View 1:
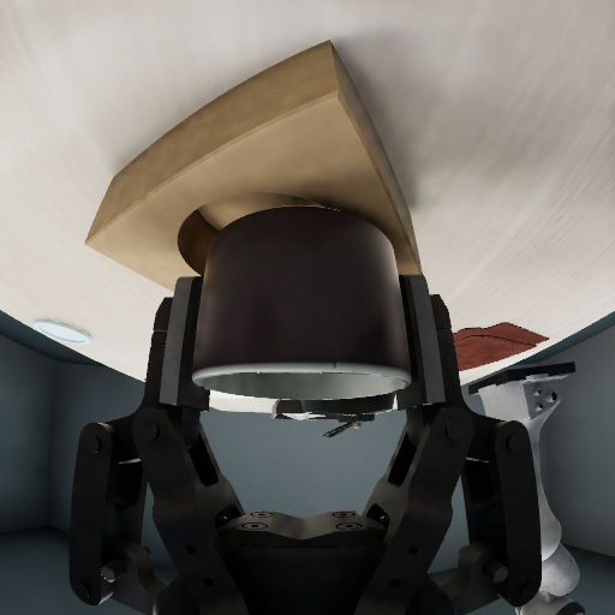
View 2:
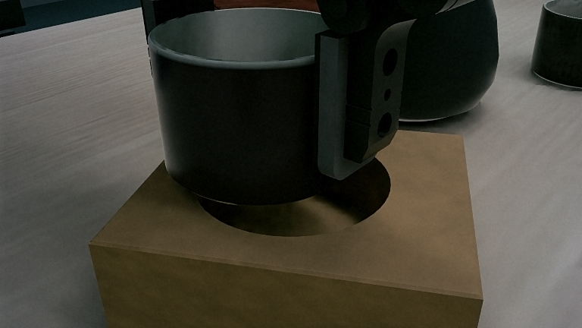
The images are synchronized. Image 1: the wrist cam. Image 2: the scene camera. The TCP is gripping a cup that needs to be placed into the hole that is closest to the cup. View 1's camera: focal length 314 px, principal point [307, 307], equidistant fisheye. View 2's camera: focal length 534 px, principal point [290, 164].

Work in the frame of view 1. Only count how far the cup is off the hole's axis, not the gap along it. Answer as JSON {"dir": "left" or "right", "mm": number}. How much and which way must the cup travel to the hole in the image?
{"dir": "left", "mm": 10.9}
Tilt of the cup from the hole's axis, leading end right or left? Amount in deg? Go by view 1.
0°
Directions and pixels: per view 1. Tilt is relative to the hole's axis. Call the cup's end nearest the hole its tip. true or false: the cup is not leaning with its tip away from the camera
true
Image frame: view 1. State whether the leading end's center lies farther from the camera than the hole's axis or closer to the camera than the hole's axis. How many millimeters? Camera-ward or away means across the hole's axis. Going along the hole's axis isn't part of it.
closer, 3.2 mm
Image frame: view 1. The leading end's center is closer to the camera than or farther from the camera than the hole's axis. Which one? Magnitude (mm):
closer, 3.2 mm
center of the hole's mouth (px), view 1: [267, 255]
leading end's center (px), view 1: [301, 259]
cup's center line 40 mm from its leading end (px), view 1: [299, 389]
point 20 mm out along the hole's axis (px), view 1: [263, 312]
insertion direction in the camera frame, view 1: [0.00, -0.92, 0.40]
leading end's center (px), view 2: [260, 160]
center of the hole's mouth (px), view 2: [292, 177]
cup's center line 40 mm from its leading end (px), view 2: [257, 31]
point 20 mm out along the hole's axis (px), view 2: [291, 117]
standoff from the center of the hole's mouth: 2.9 mm
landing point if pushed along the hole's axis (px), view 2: [260, 168]
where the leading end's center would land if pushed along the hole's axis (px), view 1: [301, 251]
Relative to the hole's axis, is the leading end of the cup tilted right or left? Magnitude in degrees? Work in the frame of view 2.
left, 1°
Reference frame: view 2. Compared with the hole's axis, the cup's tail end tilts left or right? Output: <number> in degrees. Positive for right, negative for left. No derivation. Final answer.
1
